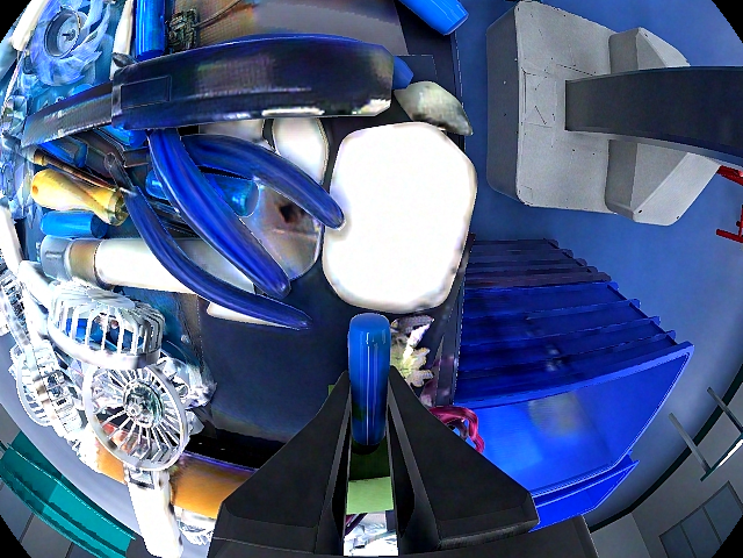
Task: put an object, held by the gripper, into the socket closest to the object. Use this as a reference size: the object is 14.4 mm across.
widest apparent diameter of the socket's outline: 35 px
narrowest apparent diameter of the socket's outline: 28 px
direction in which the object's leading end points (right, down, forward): [-0.01, 0.93, 0.37]
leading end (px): (368, 434)
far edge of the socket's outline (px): (362, 426)
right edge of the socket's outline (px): (380, 440)
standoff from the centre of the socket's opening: 2 mm
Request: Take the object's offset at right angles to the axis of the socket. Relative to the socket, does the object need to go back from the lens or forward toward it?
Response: Forward toward the lens, 2 mm.
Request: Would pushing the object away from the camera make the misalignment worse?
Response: Yes
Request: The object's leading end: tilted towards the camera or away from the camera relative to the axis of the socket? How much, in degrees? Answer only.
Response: towards, 4°
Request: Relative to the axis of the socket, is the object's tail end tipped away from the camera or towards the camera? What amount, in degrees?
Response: away, 4°
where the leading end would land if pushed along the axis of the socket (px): (368, 436)
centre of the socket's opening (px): (362, 440)
